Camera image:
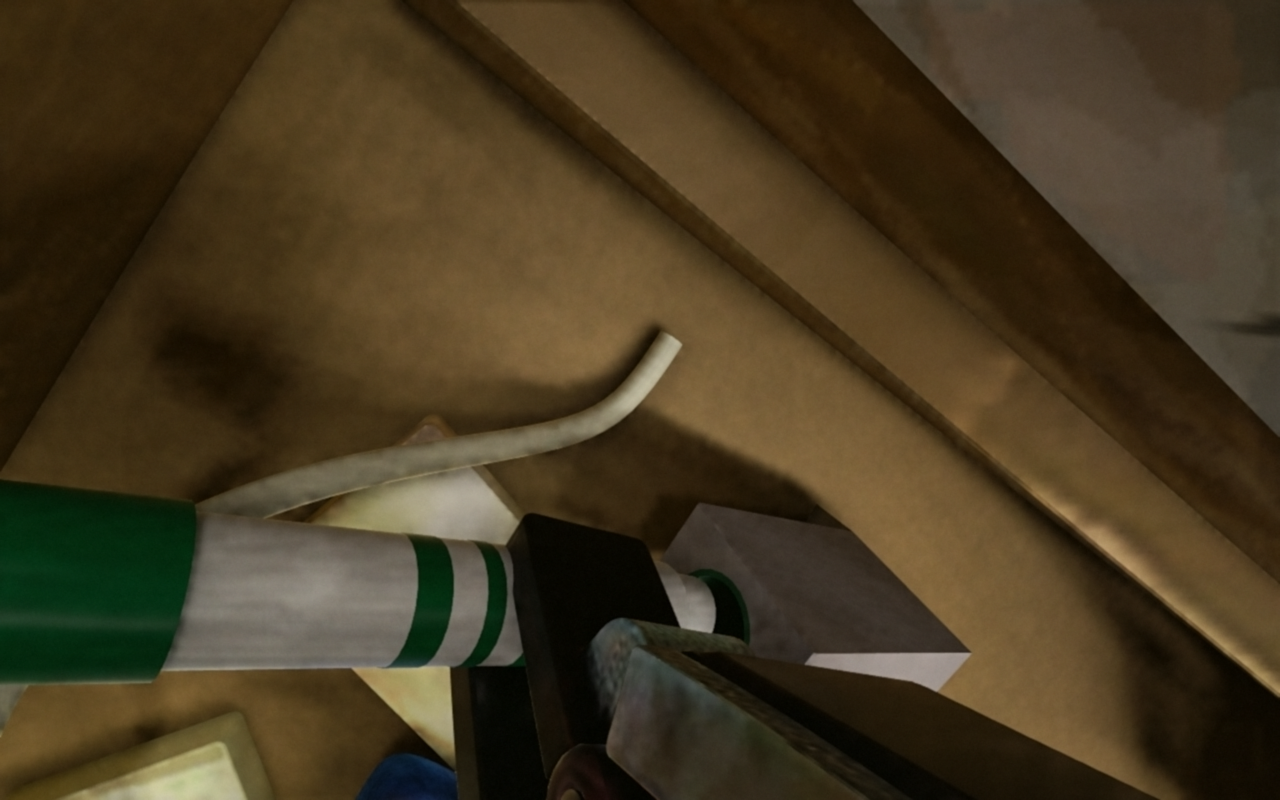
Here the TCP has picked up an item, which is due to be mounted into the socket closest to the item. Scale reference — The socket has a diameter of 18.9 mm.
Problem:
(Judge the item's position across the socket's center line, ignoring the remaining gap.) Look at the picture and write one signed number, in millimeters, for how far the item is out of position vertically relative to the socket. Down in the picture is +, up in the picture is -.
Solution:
-2.8 mm

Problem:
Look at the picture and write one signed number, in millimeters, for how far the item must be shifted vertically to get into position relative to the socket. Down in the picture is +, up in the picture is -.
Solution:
+2.8 mm

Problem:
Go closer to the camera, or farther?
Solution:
Closer.

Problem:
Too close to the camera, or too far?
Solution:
Too far.

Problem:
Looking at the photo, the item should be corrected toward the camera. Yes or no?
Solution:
Yes
